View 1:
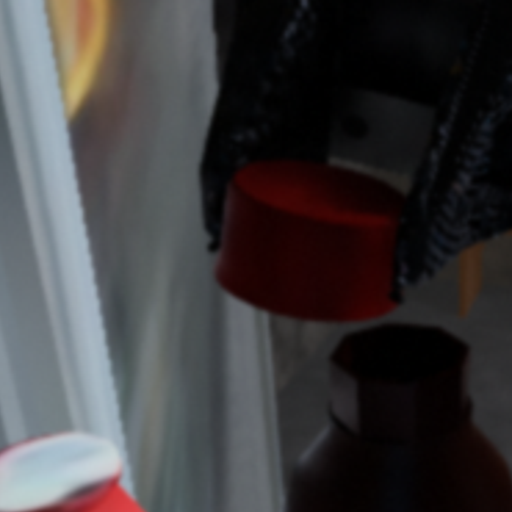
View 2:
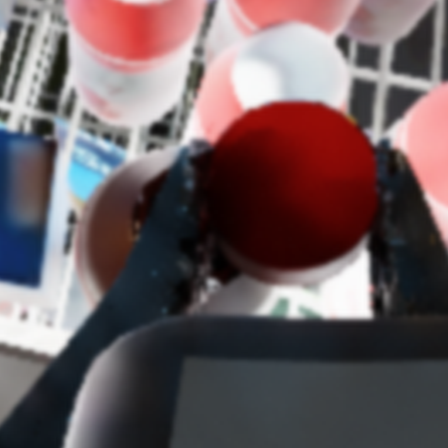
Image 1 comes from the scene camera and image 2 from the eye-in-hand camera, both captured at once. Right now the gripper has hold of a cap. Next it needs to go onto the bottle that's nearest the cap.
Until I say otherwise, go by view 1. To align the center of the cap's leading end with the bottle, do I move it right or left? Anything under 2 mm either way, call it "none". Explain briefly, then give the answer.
Leading end at (311, 278), bottle at (401, 352)
Gap along the axis ≈ 13.5 mm
Pushed straight on, it lands at (316, 350)
Its miss has a component of 85.1 px left
Scale that way ≈ 5.81 px/mm
Offset = 85.1 / 5.81 = 14.6 mm
=> right
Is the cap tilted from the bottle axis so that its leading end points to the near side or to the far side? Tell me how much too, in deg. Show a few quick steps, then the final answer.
If it were straight, the cap would be seen about 68° from end-on
It's seen about 66° from end-on
Its tail end leans 68 - 66 = 2° to the near side, so its leading end points to the far side
=> far side, 2 degrees
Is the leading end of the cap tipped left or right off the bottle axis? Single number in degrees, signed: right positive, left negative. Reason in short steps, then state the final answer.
Leading end at (311, 278)
10 mm back along its center line: (319, 223)
If it were straight, that would be at (308, 221)
The difference has a component of 11.5 px right
At about 6.34 px/mm, that's 11.5 / 6.34 = 1.8 mm
Its tail end leans asin(1.8 / 10) = 10° that way, so its leading end points left
=> -10
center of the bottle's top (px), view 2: (200, 216)
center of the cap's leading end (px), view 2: (292, 201)
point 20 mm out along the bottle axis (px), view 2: (212, 196)
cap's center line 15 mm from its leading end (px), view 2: (293, 183)
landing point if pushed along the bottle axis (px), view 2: (277, 214)
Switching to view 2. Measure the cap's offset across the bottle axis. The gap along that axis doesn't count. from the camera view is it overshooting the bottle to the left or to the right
to the right
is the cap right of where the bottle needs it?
yes
